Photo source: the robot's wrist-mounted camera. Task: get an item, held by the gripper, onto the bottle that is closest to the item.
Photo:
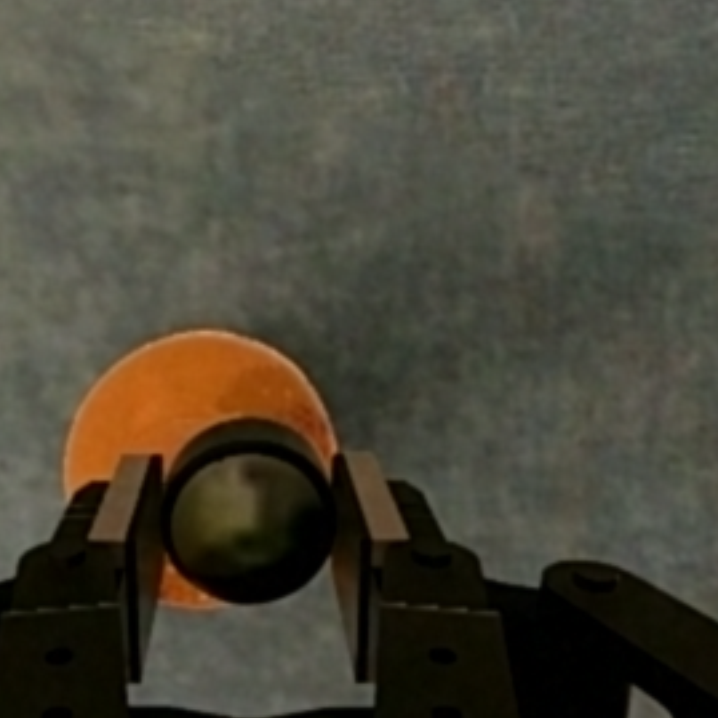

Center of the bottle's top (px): (187, 489)
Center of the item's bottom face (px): (247, 494)
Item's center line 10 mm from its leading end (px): (246, 516)
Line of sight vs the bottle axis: 7.2°
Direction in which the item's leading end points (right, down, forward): [0.03, -0.24, 0.97]
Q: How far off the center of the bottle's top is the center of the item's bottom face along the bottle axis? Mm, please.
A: Can't tell exactly when looking along the axis: roughly 2 to 20 mm. A look from the side would help.
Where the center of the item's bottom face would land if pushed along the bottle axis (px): (248, 491)
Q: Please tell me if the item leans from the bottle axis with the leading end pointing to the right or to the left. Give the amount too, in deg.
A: Right, 0.5°
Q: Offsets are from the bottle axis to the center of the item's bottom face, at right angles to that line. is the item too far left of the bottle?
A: no
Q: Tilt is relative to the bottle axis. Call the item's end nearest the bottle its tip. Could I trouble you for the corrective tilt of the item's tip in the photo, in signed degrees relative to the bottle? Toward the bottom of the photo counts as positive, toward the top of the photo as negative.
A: +15.5°
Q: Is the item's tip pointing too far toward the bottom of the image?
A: No
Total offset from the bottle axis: 11.4 mm
